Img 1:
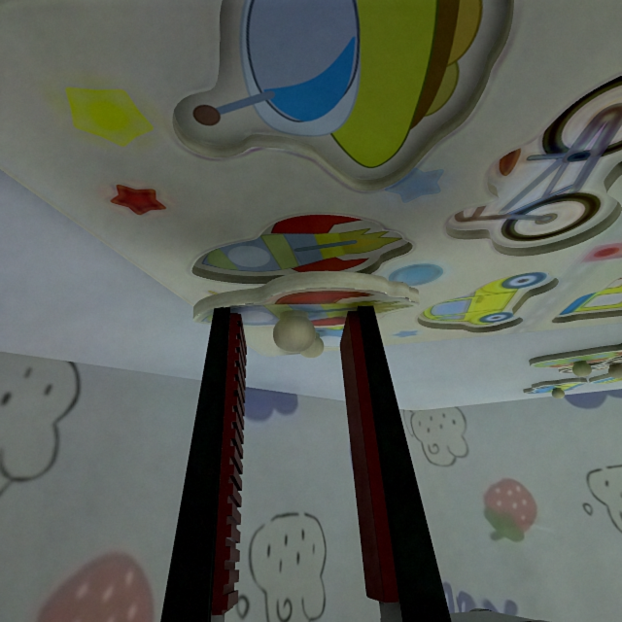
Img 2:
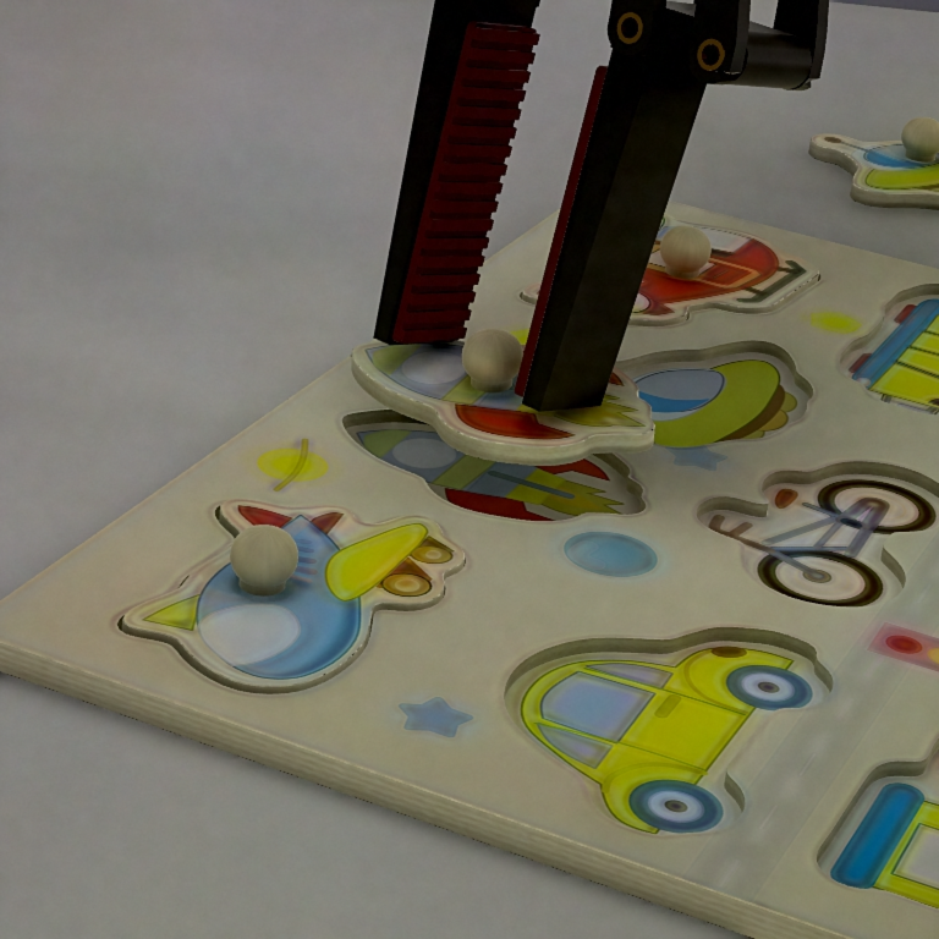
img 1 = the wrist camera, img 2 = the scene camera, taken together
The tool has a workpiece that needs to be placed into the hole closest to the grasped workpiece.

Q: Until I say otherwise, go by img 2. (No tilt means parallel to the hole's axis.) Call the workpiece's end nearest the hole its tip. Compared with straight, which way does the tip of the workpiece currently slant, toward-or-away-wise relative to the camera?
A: Away from the camera
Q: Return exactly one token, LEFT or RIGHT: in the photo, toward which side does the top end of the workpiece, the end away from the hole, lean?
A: LEFT
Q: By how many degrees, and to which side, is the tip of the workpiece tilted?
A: 3° to the right
